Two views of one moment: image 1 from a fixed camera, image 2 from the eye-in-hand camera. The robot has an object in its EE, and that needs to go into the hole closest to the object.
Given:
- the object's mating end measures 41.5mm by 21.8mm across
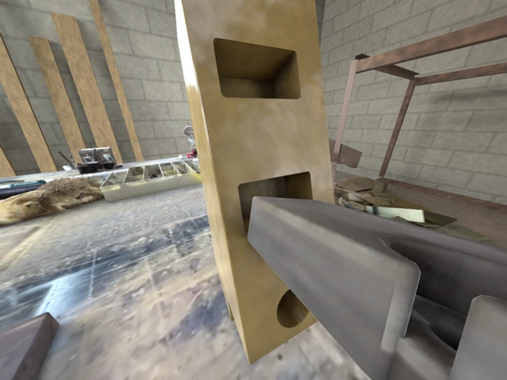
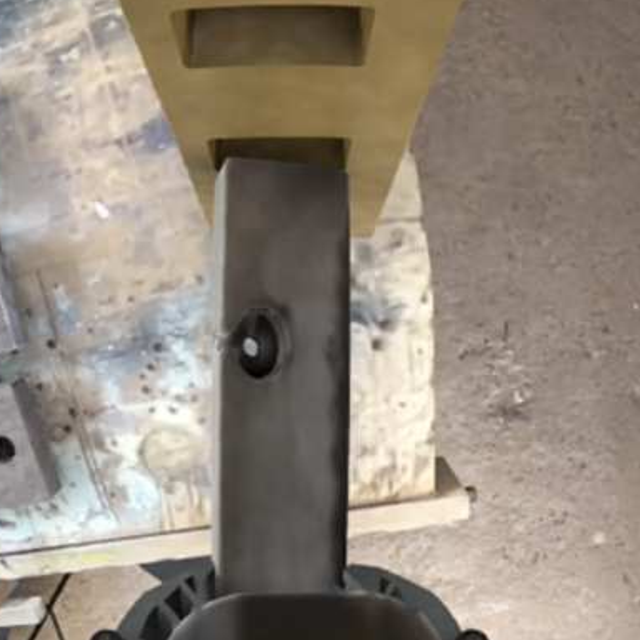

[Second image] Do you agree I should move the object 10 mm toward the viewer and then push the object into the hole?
No. Tilt the object's tail end 4° toward the viewer, pivoting on its leading end. Turn it 15° anticlockwise, as seen from its tail end. Then make that move, and push it straight in.
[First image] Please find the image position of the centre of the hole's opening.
x=280, y=199
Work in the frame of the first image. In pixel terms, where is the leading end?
x=283, y=218
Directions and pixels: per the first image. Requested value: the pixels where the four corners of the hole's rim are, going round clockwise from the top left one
x=236, y=184, x=309, y=171, x=314, y=212, x=245, y=233
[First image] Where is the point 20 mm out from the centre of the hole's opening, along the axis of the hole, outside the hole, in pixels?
x=306, y=204
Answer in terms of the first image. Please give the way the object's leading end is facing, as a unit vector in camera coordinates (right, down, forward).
[-0.39, -0.12, 0.91]
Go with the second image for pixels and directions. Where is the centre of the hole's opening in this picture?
x=279, y=154
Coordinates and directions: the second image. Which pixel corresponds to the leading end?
x=279, y=170
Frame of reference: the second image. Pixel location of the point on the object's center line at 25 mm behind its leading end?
x=279, y=239
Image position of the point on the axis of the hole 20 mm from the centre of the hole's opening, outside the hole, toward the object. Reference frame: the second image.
x=279, y=209
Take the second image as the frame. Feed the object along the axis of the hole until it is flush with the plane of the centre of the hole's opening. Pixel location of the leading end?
x=279, y=167
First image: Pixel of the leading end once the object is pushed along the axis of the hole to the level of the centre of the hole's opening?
x=281, y=217
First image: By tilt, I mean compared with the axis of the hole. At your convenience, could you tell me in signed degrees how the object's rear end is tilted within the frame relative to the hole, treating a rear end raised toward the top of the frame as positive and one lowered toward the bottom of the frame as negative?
-3°
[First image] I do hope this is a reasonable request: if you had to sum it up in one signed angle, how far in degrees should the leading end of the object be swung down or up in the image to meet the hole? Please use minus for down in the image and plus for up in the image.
-3°
